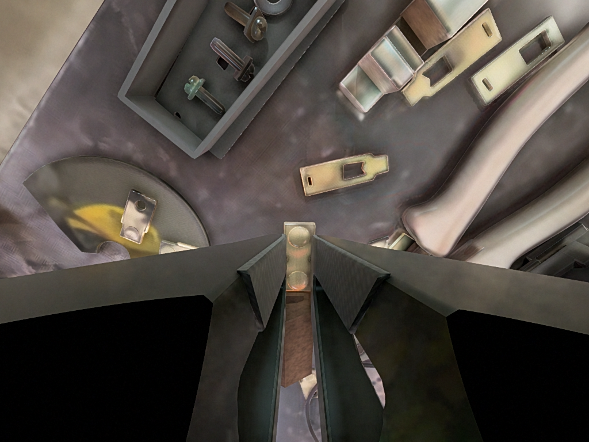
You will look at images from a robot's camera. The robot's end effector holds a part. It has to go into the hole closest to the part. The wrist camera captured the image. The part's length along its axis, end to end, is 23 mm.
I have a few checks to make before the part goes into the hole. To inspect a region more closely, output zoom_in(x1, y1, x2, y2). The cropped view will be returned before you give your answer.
zoom_in(220, 180, 360, 320)
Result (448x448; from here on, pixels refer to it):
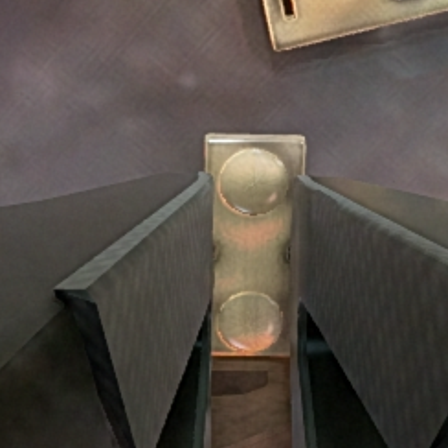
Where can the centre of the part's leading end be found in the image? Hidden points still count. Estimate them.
(249, 355)
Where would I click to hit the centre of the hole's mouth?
(211, 382)
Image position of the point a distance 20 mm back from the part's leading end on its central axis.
(254, 172)
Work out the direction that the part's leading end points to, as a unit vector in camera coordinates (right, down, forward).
[-0.02, 0.95, 0.30]
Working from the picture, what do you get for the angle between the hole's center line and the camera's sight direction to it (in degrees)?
52 degrees
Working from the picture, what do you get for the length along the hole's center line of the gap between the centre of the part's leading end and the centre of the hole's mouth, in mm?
0.9 mm
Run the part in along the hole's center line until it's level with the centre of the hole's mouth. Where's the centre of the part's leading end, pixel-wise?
(249, 362)
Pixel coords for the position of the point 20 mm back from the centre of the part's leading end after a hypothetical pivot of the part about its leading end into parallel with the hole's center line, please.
(252, 177)
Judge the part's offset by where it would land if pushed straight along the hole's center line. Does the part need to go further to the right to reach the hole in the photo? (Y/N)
N
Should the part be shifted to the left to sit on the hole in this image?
Yes
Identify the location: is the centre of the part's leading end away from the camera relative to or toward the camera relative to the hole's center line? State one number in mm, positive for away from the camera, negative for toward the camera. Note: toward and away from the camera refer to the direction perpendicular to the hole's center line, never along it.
3.4
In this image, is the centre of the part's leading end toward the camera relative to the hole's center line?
No
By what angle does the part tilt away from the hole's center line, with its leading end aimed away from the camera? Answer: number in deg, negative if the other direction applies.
-4
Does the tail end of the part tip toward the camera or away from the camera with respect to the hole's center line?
Away
